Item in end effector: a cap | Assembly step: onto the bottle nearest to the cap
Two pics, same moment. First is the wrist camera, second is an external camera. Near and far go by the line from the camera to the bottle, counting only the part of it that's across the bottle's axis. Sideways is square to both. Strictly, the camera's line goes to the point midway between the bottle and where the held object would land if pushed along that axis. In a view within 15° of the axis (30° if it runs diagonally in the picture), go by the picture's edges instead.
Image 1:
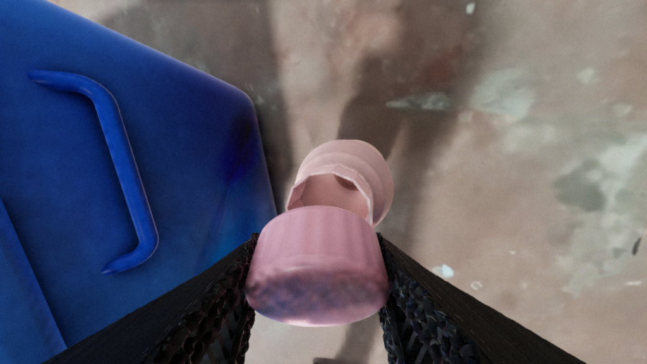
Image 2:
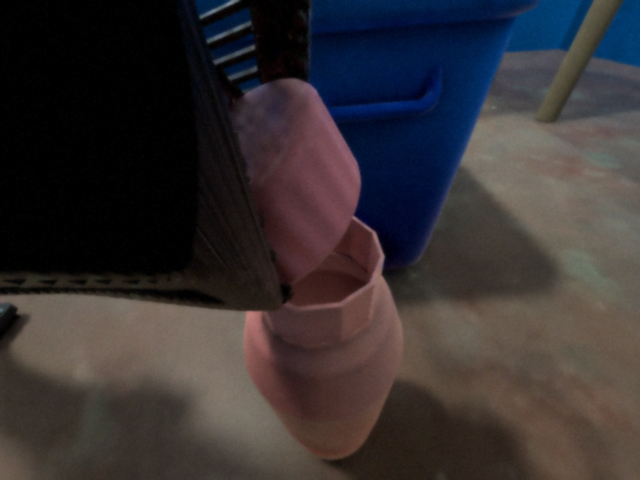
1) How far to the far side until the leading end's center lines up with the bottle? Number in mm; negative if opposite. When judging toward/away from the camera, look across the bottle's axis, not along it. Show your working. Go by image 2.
Image 2: leading end at (283, 213), bottle at (313, 250)
Image 1: leading end at (318, 243), bottle at (326, 214)
Let g be the gap along the axis, d the offset away from image 2's camera, and s the offset to the right in image 2
s ≈ -8.1 mm
In image 2 it looks 12.4 mm out along the axis: 0.7 g + 0.71 d + 0.05 s = 12.4
In image 1 it looks 3.9 mm across the axis (right is positive): -0.72 d - 0.69 s = 3.9
Solving: g = 15.9 mm, d = 2.3 mm
Answer: -2.3
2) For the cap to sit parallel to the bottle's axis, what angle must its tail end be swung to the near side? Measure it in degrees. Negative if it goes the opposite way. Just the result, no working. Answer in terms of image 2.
-7
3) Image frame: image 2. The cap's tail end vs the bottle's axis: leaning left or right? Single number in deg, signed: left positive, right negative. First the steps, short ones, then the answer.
Leading end at (283, 213)
10 mm back along its center line: (261, 193)
If it were straight, that would be at (277, 185)
The difference has a component of 17.1 px left
At about 3.57 px/mm, that's 17.1 / 3.57 = 4.8 mm
Its tail end leans asin(4.8 / 10) = 29° that way, so its leading end points right
Answer: 29
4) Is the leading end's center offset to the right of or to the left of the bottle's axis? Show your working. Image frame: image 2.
Leading end at (283, 213), bottle at (313, 250)
Gap along the axis ≈ 15.8 mm
Pushed straight on, it lands at (290, 249)
Its miss has a component of 23.2 px left
Scale that way ≈ 2.85 px/mm
Offset = 23.2 / 2.85 = 8.1 mm
Answer: Left
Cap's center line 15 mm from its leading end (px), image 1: (318, 275)
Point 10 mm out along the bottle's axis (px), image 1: (322, 221)
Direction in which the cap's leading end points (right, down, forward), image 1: [-0.01, -0.61, 0.79]
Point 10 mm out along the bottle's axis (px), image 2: (311, 228)
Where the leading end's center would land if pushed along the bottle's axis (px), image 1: (326, 229)
